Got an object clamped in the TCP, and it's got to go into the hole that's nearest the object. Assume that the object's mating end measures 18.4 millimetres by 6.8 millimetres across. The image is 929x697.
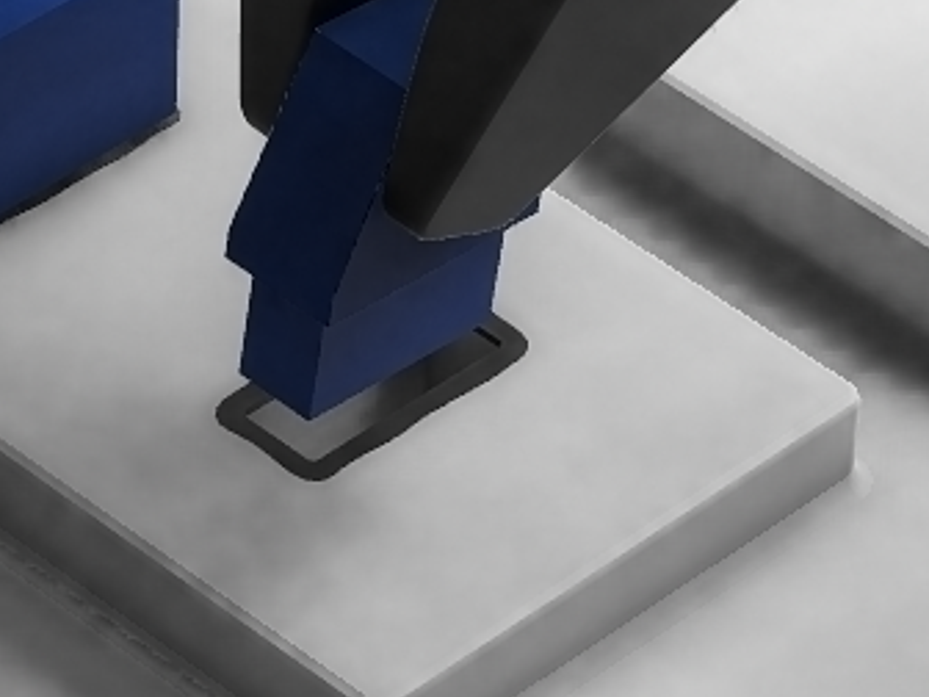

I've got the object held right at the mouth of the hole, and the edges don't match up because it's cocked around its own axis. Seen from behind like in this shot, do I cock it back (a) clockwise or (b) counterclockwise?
a

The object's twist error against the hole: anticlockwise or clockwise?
The twist error is anticlockwise.

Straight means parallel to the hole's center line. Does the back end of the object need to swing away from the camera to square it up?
No

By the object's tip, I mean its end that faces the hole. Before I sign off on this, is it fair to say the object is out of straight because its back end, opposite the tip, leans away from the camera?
Yes

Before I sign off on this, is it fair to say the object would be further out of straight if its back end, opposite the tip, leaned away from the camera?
Yes

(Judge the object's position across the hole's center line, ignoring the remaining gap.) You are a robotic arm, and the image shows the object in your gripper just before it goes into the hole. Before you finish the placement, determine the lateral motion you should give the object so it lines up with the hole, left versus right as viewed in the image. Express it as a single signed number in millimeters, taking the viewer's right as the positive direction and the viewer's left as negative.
+1 mm

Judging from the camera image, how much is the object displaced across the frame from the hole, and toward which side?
1 mm toward the left

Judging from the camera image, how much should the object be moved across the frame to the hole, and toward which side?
1 mm toward the right

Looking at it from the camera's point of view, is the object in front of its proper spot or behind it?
front

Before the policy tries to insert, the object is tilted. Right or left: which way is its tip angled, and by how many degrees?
Left, 5 degrees
